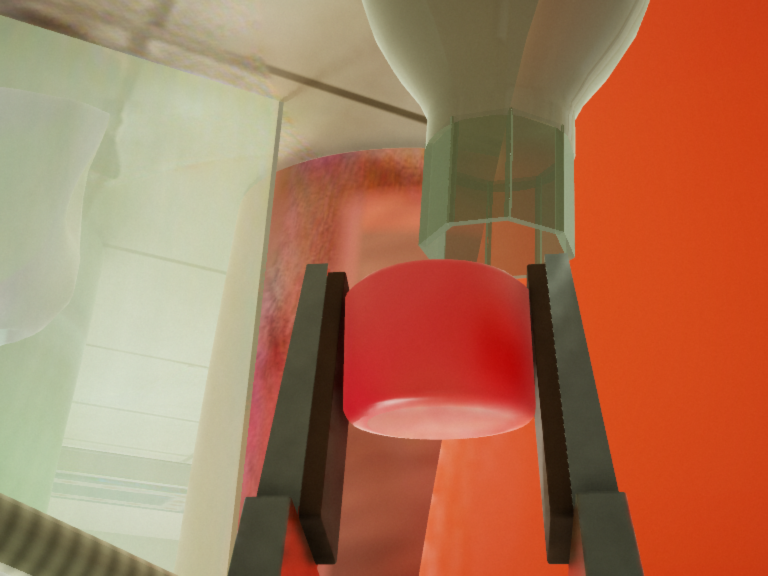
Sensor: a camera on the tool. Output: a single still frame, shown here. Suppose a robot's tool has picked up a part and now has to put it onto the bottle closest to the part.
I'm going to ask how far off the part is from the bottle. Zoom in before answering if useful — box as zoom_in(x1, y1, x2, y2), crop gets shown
zoom_in(240, 120, 680, 560)
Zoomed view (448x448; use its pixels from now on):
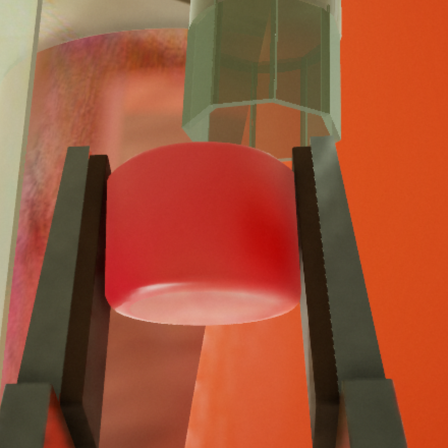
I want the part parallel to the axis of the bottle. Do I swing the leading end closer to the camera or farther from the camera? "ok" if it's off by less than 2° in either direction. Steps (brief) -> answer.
Leading end at [201, 174]
20 mm back along its center line: [203, 291]
If it were straight, that would be at [194, 290]
The difference has a component of 0.3 px farther from the camera
At about 1.59 px/mm, that's 0.3 / 1.59 = 0.2 mm
Its rear end leans asin(0.2 / 20) = 1° that way, so its leading end points closer to the camera
=> ok
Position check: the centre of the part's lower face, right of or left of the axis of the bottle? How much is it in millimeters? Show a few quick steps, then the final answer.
Leading end at [201, 174], bottle at [261, 133]
Gap along the axis ≈ 5.7 mm
Pushed straight on, it lands at [202, 143]
Its miss has a component of 58.3 px left
Scale that way ≈ 6.02 px/mm
Offset = 58.3 / 6.02 = 9.7 mm
=> Left, 9.7 mm
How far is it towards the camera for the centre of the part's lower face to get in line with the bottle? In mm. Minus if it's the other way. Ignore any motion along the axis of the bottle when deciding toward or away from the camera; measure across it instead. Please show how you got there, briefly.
Leading end at [201, 174], bottle at [261, 133]
Gap along the axis ≈ 5.7 mm
Pushed straight on, it lands at [202, 143]
Its miss has a component of 11.7 px farther from the camera
Scale that way ≈ 2.46 px/mm
Offset = 11.7 / 2.46 = 4.8 mm
=> 4.8
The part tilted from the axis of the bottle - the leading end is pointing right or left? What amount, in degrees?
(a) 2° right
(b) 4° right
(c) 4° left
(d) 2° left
c
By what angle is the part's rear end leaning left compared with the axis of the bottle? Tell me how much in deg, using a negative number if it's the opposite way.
-4
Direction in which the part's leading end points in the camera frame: [0.01, -0.93, 0.37]
